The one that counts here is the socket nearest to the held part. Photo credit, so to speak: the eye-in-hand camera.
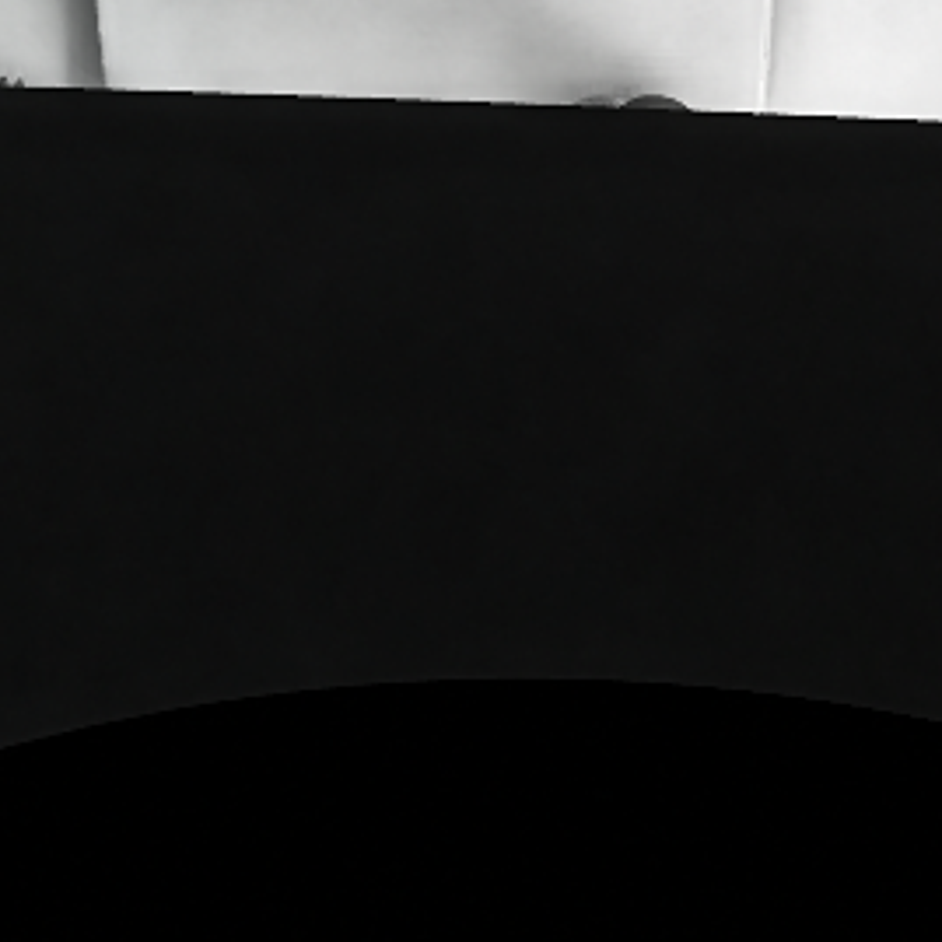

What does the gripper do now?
Swing the held part's tail end 8° away from the viewer, pivoting on its leading end. Shift the held part 7.5 mm to the left and 3.6 mm away from the viewer. Then guide it straight in.
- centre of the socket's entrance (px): [603, 146]
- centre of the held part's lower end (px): [653, 146]
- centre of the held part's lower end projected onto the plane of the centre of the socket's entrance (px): [654, 131]
